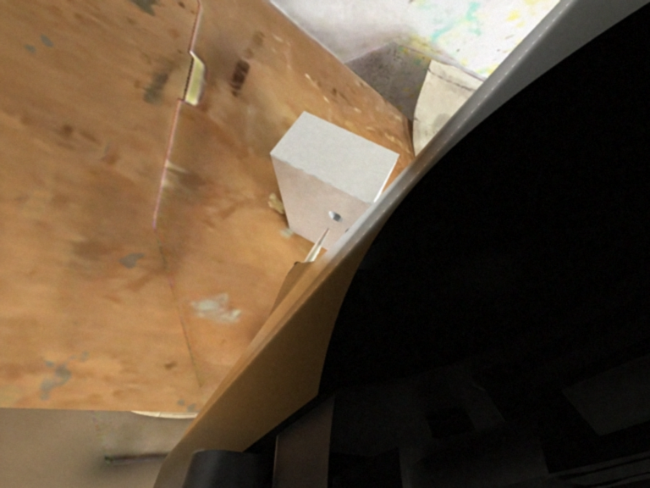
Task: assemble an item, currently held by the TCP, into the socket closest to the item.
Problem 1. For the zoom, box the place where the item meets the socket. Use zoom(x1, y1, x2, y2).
zoom(270, 180, 370, 280)
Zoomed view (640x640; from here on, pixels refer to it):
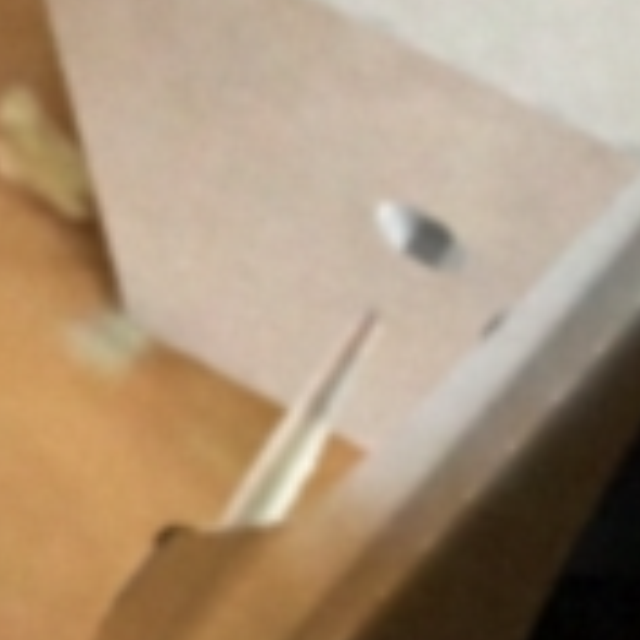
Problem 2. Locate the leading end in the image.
(376, 309)
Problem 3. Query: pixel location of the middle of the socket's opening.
(422, 239)
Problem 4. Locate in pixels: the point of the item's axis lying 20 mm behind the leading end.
(264, 496)
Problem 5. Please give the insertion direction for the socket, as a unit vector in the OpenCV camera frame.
[0.48, -0.82, 0.31]
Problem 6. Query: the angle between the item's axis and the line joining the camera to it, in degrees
65 degrees
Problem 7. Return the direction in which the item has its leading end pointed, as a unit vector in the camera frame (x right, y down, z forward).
[0.47, -0.81, 0.36]
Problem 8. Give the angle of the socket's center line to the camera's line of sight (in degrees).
64 degrees
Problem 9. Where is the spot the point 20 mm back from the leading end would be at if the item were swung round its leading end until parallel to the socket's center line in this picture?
(262, 498)
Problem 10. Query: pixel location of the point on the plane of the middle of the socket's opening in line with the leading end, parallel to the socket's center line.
(415, 244)
